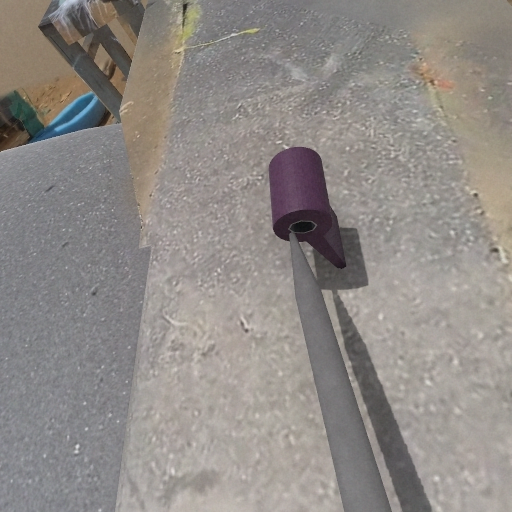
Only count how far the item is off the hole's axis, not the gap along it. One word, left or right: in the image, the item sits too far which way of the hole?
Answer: left
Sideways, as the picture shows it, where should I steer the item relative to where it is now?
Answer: Further right
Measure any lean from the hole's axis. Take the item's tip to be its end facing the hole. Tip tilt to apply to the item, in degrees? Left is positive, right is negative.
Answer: -7°
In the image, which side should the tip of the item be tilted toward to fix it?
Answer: Right
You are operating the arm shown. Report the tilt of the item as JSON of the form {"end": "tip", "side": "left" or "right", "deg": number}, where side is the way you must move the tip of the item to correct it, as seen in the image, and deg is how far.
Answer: {"end": "tip", "side": "right", "deg": 7}
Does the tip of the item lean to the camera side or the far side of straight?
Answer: It leans to the far side, by 10°.
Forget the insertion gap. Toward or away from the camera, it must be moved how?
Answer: Toward the camera
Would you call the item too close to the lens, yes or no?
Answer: No
